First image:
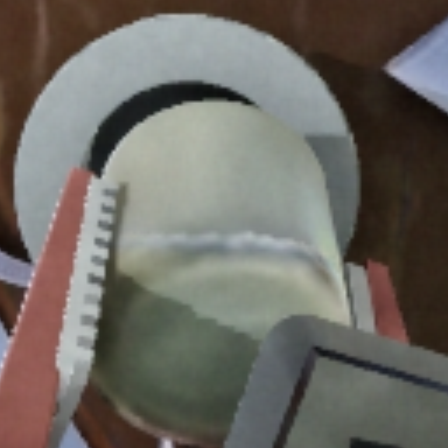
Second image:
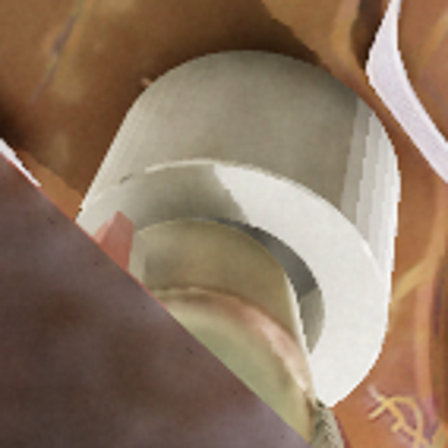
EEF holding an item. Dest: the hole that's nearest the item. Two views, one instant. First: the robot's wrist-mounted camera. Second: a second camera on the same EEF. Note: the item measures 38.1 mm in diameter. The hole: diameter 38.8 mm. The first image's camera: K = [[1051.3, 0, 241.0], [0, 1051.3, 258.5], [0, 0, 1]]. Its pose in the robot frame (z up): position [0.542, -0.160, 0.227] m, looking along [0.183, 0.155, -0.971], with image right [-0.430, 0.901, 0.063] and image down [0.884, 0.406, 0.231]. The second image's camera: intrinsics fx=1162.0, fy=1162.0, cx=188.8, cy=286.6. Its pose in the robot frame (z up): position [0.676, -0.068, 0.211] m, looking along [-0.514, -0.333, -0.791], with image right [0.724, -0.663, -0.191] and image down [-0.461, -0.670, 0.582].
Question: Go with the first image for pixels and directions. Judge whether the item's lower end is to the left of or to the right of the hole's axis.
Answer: Right
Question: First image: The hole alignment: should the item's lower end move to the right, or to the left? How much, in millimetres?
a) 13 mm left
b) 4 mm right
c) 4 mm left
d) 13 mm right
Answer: c
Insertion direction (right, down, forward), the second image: [0.19, -0.58, 0.79]
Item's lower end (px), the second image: (190, 320)
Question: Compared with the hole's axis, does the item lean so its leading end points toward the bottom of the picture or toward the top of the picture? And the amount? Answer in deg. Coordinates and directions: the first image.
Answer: Up, 21 degrees
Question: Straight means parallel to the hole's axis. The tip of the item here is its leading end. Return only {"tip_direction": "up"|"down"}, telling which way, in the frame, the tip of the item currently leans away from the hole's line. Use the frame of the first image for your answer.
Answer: {"tip_direction": "up"}
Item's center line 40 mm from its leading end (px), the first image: (215, 347)
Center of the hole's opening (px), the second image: (218, 306)
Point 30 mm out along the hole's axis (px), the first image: (191, 226)
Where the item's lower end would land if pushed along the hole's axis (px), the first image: (212, 191)
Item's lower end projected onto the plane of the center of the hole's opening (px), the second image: (197, 298)
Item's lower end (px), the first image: (213, 198)
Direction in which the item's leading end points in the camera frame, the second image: [0.02, -0.30, 0.95]
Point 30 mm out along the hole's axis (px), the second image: (186, 416)
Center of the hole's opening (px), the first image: (188, 192)
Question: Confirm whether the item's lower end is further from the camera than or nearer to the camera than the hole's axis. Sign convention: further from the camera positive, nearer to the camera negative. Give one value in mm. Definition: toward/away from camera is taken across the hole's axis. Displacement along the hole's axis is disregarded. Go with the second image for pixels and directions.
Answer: -1
